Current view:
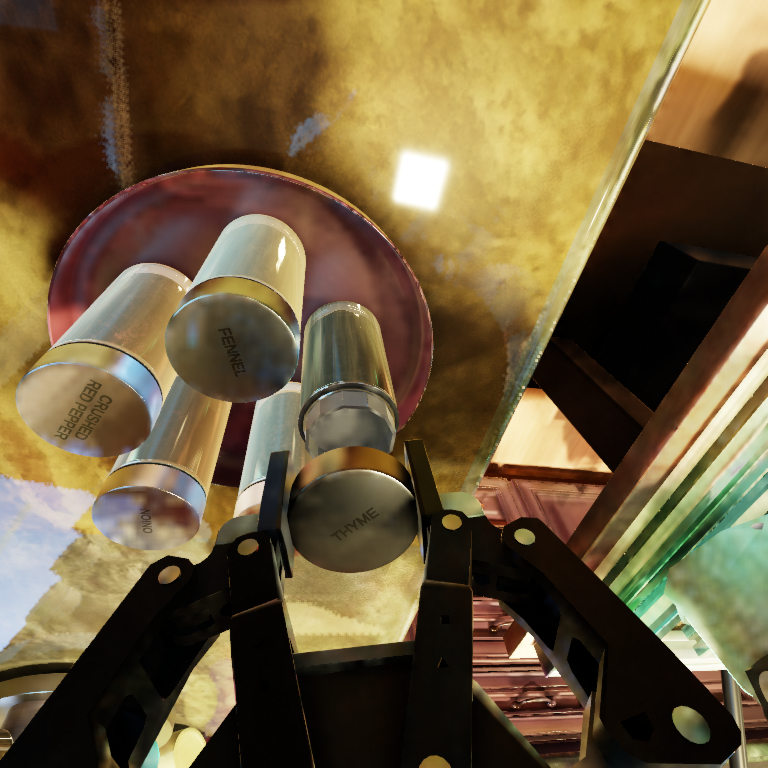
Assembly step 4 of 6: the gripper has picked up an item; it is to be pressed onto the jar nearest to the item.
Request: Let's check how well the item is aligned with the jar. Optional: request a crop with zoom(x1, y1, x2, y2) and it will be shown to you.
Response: zoom(180, 300, 460, 580)
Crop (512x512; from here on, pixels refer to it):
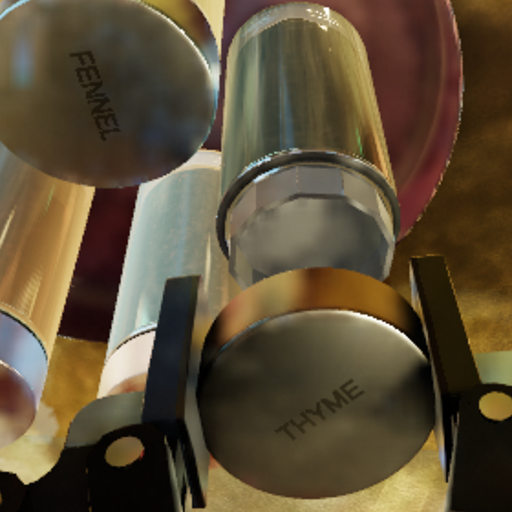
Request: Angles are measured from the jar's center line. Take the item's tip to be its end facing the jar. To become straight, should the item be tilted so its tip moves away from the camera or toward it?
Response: It should be tilted so its tip moves toward the camera.
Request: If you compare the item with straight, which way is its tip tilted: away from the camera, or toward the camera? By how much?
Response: Away from the camera, 11 degrees
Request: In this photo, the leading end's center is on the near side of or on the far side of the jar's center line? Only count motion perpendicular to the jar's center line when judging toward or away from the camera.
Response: near side
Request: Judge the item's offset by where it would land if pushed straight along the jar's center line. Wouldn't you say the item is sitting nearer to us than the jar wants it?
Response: Yes
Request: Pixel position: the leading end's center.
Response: (316, 363)
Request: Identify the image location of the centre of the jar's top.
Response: (311, 257)
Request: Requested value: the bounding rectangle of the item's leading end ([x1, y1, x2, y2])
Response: [200, 266, 428, 450]
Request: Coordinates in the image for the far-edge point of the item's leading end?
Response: (323, 450)
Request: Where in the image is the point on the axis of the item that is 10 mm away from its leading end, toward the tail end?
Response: (319, 399)
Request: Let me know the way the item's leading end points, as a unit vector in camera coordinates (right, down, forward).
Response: [-0.11, -0.41, 0.90]
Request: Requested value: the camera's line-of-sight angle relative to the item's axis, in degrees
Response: 39 degrees
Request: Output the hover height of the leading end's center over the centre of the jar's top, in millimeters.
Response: 32.2 mm
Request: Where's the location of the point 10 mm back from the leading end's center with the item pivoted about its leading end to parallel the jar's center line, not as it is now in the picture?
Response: (319, 407)
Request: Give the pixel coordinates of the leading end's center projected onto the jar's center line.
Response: (320, 372)
